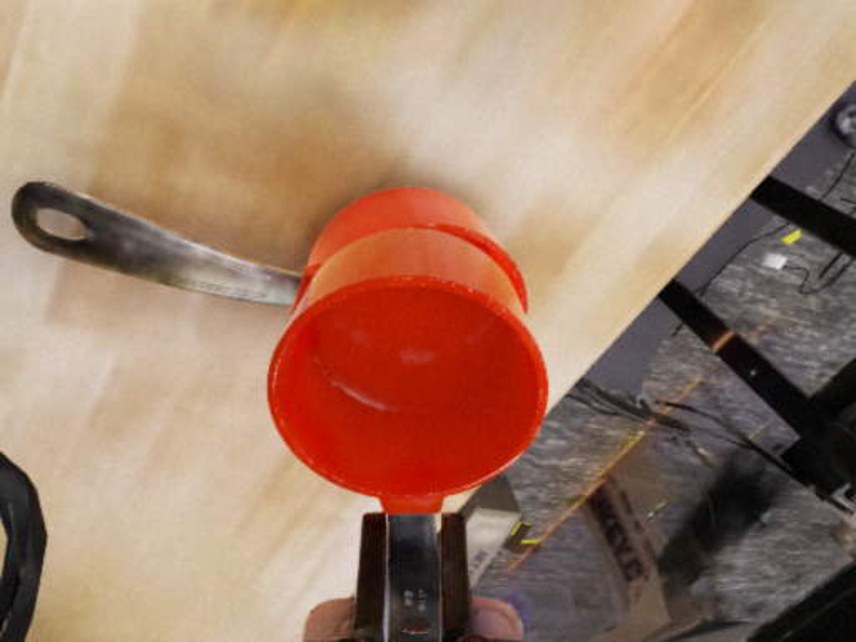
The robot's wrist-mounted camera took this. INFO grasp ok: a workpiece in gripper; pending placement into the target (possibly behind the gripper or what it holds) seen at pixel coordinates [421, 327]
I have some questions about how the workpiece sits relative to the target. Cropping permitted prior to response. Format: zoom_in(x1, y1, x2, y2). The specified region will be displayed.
zoom_in(200, 100, 690, 590)
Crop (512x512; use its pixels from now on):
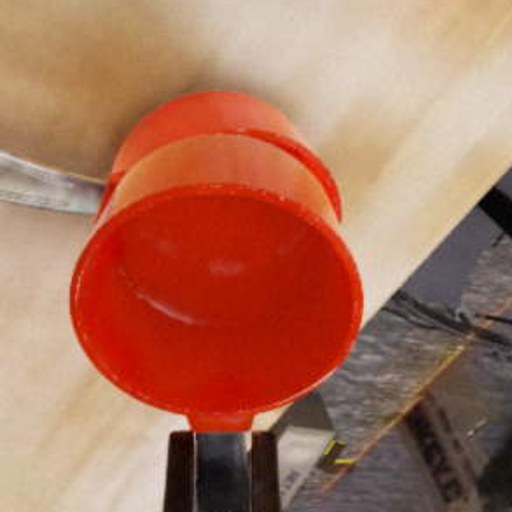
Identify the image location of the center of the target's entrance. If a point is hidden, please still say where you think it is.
[230, 237]
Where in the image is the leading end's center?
[220, 239]
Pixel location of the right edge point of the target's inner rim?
[335, 202]
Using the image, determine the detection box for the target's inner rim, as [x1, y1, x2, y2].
[118, 137, 335, 319]
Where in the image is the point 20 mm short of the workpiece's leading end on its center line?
[219, 283]
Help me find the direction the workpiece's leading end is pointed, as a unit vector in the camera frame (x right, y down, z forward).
[-0.01, -0.49, 0.87]
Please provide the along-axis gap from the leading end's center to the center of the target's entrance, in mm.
23.5
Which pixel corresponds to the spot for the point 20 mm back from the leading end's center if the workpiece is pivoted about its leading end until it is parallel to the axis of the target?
[236, 288]
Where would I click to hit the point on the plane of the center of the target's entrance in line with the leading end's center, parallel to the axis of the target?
[205, 194]
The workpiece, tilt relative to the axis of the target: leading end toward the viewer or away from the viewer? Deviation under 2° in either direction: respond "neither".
Away
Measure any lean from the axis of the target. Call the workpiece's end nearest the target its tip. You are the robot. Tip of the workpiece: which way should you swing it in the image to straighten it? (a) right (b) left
b
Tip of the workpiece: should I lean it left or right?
Left.
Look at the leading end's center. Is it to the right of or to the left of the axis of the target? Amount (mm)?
3.0 mm left
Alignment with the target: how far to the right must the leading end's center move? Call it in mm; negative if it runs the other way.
3.0
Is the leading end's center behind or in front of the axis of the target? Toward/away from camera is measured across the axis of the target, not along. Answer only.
In front
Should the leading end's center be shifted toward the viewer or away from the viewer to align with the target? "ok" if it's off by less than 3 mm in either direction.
Away
